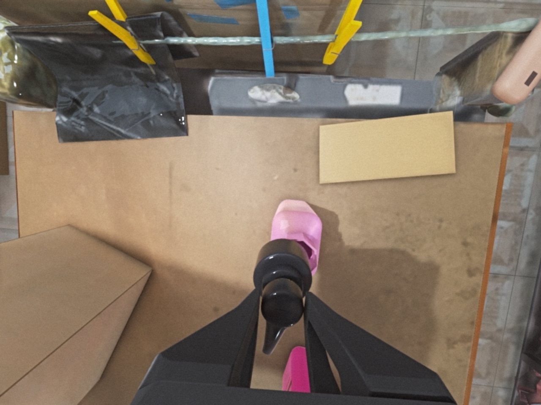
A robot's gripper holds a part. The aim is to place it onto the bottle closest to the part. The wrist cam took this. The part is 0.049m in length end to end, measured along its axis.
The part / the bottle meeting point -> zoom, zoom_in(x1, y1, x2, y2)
zoom_in(230, 220, 340, 330)
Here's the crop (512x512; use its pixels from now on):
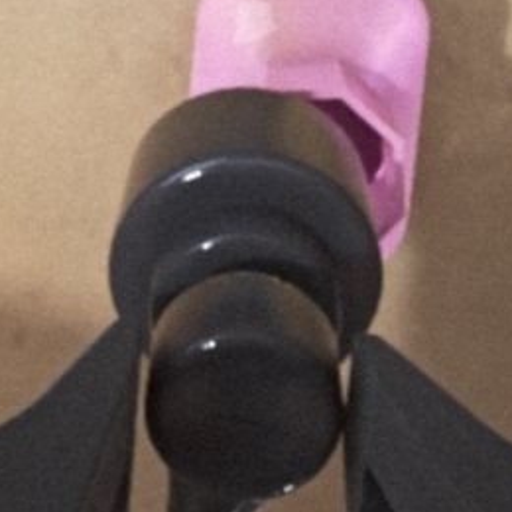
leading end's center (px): x=245, y=200
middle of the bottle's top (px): x=309, y=181
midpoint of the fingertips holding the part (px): x=244, y=374
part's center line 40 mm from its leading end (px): x=244, y=369
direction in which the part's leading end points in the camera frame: [0.05, -0.24, 0.97]
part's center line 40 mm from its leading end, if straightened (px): x=239, y=326
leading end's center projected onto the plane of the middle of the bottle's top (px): x=246, y=190
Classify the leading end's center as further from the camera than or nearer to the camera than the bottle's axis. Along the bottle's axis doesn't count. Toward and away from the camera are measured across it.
further
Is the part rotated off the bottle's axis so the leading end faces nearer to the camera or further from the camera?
nearer
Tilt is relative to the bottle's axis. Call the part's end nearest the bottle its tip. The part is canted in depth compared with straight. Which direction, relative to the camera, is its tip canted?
Toward the camera
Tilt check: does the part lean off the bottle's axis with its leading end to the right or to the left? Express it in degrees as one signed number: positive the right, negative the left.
-0.5
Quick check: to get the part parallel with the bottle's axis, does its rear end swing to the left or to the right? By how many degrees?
left, 0.5°
